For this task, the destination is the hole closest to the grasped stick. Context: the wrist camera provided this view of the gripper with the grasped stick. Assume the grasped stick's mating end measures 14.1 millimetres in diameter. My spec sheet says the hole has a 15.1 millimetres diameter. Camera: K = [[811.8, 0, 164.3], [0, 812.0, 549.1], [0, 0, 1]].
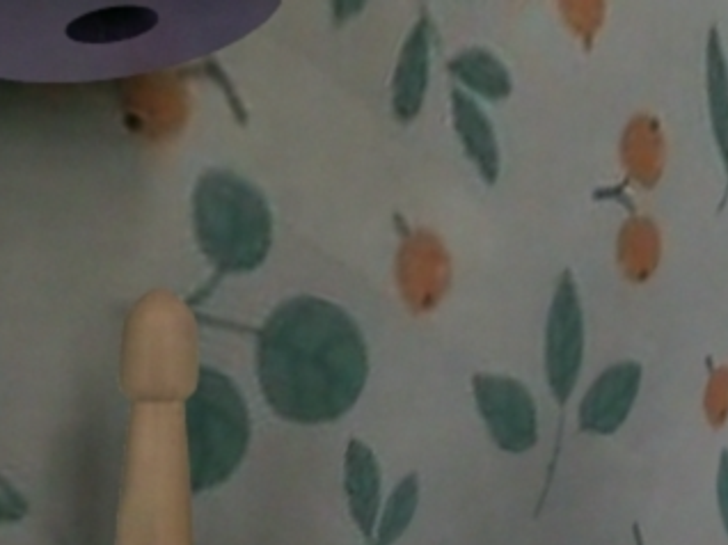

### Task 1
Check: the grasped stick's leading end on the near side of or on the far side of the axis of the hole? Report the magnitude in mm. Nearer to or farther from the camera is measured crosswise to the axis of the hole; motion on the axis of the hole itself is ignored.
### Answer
near side, 0.7 mm

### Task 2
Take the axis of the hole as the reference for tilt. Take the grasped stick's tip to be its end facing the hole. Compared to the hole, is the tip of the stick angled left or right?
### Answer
Right.

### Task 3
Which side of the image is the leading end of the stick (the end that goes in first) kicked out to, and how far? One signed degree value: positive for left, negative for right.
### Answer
-8°

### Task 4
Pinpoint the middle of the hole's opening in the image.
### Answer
[112, 25]

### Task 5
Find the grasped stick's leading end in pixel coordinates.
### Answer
[159, 288]

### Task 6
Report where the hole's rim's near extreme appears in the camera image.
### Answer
[109, 7]

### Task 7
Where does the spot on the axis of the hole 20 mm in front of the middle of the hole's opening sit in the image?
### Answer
[131, 161]

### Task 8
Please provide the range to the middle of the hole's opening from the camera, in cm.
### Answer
15.3 cm

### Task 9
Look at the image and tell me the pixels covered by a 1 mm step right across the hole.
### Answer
6.3

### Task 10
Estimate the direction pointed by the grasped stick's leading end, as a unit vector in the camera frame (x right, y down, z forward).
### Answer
[0.01, -0.97, -0.26]

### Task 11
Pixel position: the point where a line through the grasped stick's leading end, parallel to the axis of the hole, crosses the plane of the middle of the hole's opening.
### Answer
[123, 22]

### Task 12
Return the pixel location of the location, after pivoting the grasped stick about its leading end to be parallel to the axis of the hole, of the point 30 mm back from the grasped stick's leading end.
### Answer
[182, 461]

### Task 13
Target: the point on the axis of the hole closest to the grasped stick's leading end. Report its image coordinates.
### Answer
[148, 290]
